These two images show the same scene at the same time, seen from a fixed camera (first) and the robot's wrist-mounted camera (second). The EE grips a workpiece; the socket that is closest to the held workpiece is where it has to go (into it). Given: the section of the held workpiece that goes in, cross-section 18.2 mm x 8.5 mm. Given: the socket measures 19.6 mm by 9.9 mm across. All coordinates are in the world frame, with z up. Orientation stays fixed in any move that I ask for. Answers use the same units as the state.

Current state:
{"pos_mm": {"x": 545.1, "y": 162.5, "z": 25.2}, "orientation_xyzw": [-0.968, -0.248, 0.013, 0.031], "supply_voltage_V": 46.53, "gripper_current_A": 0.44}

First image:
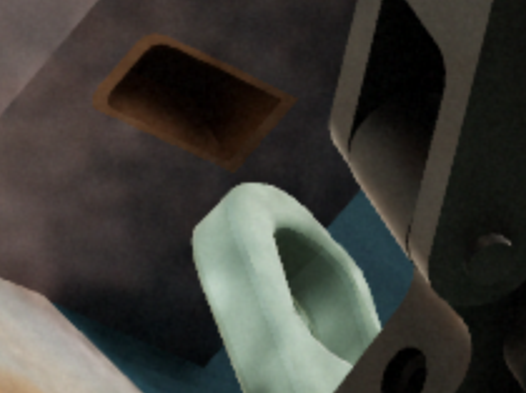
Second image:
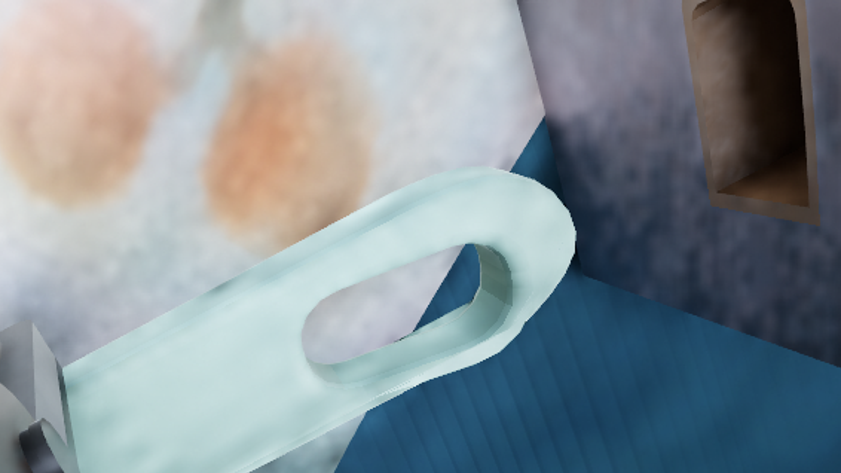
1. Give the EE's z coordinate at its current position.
25.2 mm
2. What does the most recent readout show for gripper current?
0.44 A
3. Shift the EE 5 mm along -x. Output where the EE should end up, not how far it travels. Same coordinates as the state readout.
{"x": 540.1, "y": 162.5, "z": 25.2}
